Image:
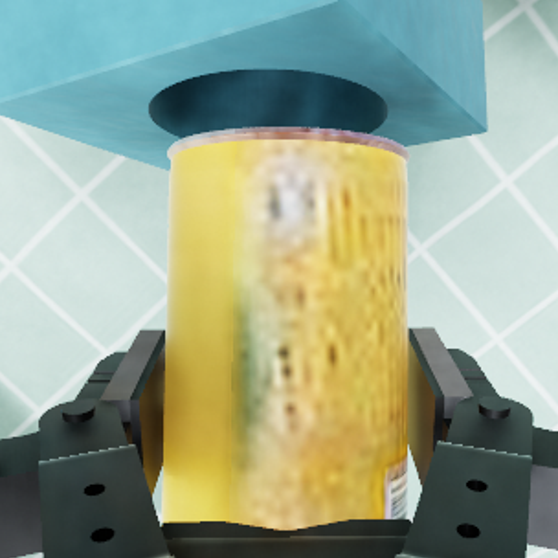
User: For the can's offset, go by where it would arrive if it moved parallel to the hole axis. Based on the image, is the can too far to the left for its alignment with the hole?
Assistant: No
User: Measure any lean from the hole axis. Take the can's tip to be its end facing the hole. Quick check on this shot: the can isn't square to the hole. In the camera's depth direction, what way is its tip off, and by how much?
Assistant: Toward the camera, 6°
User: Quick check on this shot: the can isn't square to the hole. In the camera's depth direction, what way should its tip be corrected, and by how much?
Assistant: Away from the camera, 6°
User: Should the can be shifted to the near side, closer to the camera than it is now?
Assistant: No
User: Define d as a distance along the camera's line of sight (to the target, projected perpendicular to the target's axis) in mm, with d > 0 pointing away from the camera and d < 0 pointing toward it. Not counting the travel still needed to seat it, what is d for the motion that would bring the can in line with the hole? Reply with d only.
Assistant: 6
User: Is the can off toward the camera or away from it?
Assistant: toward
